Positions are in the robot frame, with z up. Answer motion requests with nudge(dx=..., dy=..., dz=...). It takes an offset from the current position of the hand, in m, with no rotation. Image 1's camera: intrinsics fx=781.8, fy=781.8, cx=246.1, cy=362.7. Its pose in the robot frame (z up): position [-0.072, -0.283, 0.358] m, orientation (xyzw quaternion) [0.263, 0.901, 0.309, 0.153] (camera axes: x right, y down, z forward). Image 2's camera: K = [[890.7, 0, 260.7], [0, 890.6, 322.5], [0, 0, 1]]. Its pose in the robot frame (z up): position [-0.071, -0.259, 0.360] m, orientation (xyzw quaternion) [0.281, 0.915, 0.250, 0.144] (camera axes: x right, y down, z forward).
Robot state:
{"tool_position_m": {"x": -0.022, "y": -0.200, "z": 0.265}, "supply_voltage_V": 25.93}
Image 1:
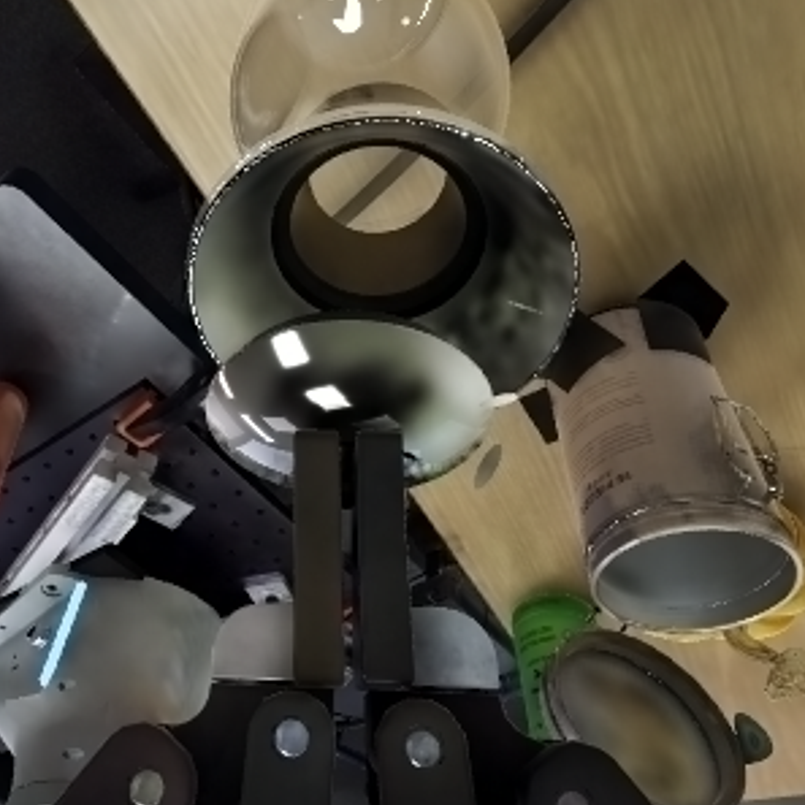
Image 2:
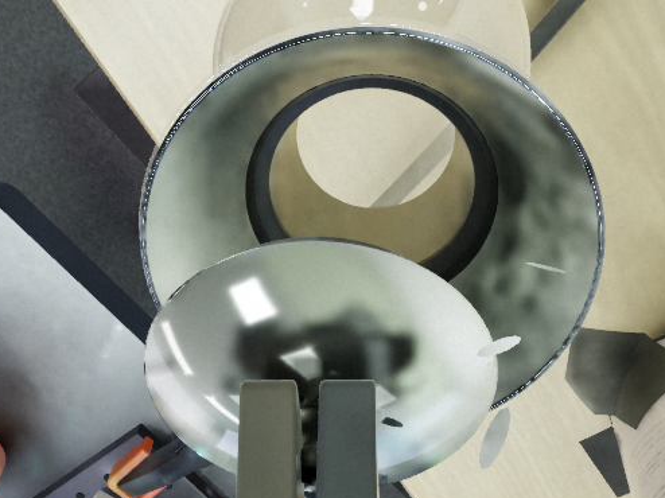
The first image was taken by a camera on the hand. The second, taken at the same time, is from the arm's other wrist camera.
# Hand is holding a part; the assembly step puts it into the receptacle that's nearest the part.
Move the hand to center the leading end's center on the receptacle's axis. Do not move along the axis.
nudge(dx=-0.004, dy=0.003, dz=0.000)
